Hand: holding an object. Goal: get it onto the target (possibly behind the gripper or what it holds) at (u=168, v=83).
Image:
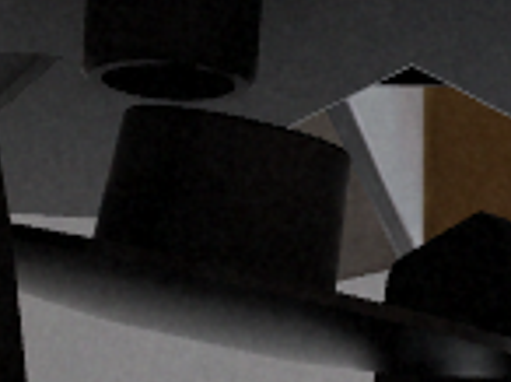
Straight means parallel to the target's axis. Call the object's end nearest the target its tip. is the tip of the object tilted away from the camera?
no

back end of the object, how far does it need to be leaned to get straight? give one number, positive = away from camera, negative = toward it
-6°

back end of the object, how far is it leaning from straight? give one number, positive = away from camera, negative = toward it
+6°

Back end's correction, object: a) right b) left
a

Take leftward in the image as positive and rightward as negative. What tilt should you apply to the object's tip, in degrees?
8°

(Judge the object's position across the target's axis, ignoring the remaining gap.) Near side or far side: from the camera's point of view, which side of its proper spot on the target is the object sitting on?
Near side

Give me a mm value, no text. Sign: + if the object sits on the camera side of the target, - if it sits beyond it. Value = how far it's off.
2.8

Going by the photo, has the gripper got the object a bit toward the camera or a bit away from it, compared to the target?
A bit toward the camera, 2.8 mm.

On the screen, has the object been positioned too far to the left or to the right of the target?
It has been positioned too far to the right.
